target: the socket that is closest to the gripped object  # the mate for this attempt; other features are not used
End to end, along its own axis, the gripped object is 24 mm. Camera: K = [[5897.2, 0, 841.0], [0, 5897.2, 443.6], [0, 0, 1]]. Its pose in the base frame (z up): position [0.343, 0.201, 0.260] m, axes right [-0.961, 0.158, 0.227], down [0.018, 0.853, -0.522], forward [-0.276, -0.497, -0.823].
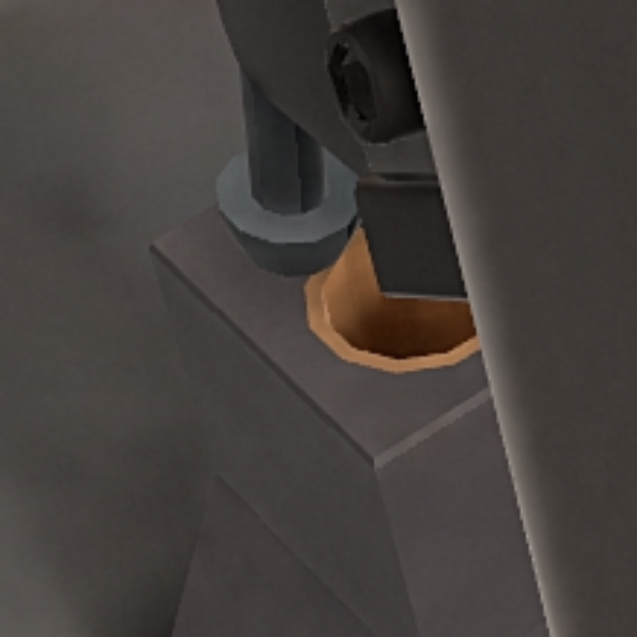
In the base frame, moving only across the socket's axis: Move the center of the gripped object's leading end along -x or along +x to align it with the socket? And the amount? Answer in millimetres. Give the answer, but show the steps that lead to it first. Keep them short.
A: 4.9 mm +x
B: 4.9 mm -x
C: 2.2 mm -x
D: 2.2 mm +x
Move right ≈ 5.2 mm, along [-0.95, -0.10, 0.29]
Move farther from the camera ≈ 0.9 mm, along [0.03, -0.97, -0.25]
x: 5.2 × -0.95 + 0.9 × 0.03 = -4.9 mm
Final answer: B
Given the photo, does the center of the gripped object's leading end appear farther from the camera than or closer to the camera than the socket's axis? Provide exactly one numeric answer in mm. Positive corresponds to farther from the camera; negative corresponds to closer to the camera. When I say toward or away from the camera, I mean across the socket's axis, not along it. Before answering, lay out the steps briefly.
Leading end at [294, 246], socket at [414, 290]
Gap along the axis ≈ 6.0 mm
Pushed straight in, it lands at [317, 328]
Its miss has a component of 12.3 px closer to the camera
Scale that way ≈ 13.92 px/mm
Offset = 12.3 / 13.92 = 0.9 mm
Final answer: -0.9
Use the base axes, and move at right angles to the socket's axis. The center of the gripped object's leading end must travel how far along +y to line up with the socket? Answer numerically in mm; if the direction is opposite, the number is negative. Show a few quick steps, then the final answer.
Move right ≈ 5.2 mm, along [-0.95, -0.10, 0.29]
Move farther from the camera ≈ 0.9 mm, along [0.03, -0.97, -0.25]
y: 5.2 × -0.1 + 0.9 × -0.97 = -1.4 mm
Final answer: -1.4
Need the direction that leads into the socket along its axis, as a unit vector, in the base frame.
[-0.31, 0.23, -0.92]
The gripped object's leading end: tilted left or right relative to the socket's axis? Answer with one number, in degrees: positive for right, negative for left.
-7
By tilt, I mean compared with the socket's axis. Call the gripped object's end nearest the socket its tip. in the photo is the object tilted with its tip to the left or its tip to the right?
left
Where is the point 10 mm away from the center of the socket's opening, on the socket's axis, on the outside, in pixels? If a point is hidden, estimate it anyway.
[378, 150]
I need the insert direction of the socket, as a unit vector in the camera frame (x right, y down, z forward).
[0.12, 0.67, 0.73]
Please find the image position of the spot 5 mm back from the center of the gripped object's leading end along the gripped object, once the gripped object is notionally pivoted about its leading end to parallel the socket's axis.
[275, 175]
